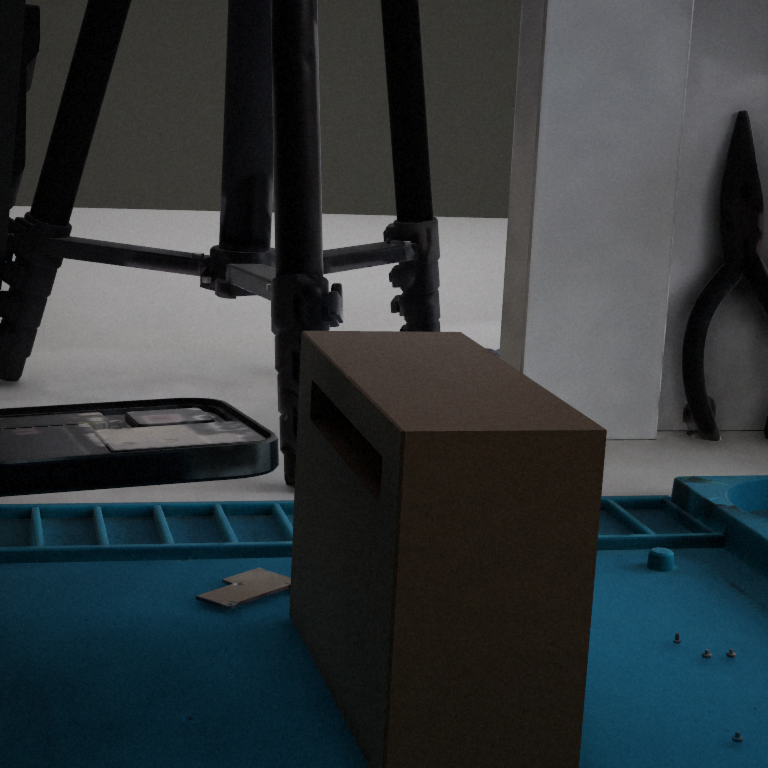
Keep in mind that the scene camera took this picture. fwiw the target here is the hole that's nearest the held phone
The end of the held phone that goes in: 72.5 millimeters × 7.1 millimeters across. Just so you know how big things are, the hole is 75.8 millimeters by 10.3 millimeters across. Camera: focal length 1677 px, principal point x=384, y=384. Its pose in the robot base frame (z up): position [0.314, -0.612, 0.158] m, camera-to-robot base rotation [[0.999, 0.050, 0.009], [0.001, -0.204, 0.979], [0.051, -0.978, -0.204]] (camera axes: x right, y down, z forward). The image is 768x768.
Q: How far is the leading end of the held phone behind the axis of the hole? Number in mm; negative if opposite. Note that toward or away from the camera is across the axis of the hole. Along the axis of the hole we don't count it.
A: -2.4

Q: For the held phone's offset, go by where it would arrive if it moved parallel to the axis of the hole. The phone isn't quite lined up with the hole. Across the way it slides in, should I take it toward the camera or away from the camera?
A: away

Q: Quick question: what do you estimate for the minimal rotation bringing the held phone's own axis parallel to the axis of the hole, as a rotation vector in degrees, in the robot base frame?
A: [-1, 2, -4]

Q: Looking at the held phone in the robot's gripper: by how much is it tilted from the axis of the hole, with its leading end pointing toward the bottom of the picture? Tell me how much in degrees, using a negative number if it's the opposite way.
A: -3

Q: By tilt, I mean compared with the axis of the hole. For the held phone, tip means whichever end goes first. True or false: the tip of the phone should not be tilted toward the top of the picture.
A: True

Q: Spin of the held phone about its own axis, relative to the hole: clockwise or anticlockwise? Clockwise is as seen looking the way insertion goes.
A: anticlockwise

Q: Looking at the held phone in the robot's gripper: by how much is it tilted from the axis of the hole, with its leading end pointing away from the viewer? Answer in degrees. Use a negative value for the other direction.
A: 3

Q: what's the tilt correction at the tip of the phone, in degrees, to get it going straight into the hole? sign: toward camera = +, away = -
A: +3°

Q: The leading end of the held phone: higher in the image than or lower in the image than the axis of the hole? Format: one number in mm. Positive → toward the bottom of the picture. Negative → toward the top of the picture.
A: -1.3

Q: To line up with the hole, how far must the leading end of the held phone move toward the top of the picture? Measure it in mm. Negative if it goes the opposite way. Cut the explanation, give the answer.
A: -1.3

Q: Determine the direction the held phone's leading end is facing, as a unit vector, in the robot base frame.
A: [0.95, 0.31, 0.04]

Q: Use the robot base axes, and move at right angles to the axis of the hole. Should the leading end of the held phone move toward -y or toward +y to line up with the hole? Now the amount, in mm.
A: 2.0 mm +y

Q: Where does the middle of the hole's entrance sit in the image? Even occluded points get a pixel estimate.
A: x=342, y=436

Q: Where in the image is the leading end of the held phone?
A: x=251, y=431

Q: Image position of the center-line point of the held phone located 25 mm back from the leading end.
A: x=141, y=438

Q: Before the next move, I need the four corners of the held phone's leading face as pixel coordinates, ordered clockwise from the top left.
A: x=222, y=398, x=283, y=436, x=284, y=469, x=223, y=427

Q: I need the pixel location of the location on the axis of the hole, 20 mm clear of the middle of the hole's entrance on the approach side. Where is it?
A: x=257, y=437

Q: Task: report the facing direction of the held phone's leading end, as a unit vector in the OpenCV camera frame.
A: [0.95, -0.06, 0.30]

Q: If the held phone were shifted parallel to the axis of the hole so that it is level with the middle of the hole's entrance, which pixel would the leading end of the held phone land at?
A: x=345, y=430
